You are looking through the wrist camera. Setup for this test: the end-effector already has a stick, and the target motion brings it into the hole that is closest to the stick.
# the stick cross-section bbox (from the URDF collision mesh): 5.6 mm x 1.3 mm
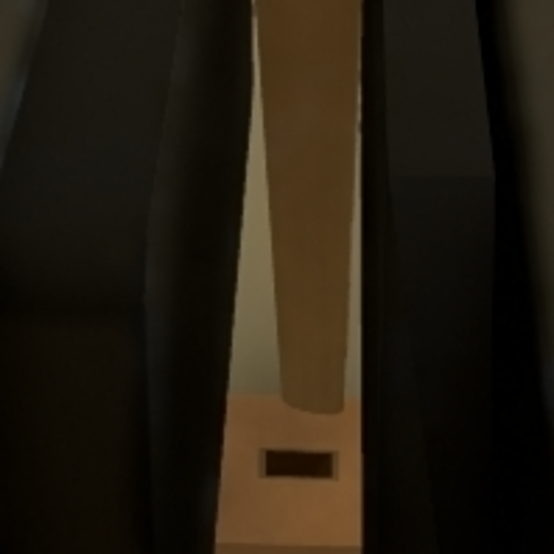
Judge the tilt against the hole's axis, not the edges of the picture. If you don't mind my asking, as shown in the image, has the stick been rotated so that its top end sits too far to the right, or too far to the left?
Its top end sits 11° too far to the left.
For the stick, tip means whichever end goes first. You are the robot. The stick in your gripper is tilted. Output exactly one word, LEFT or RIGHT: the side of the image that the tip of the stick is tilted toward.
RIGHT
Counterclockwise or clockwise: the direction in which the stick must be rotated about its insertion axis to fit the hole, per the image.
counterclockwise
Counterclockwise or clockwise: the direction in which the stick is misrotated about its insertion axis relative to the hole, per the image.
clockwise
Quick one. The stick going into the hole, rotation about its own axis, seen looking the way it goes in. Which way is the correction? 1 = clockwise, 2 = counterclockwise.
2
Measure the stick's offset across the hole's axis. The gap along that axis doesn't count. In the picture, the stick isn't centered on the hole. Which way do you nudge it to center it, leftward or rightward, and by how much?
Rightward, 3 mm
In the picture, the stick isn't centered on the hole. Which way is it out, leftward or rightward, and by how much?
Leftward, 3 mm
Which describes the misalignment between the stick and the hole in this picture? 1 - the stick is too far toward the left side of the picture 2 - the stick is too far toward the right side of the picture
1
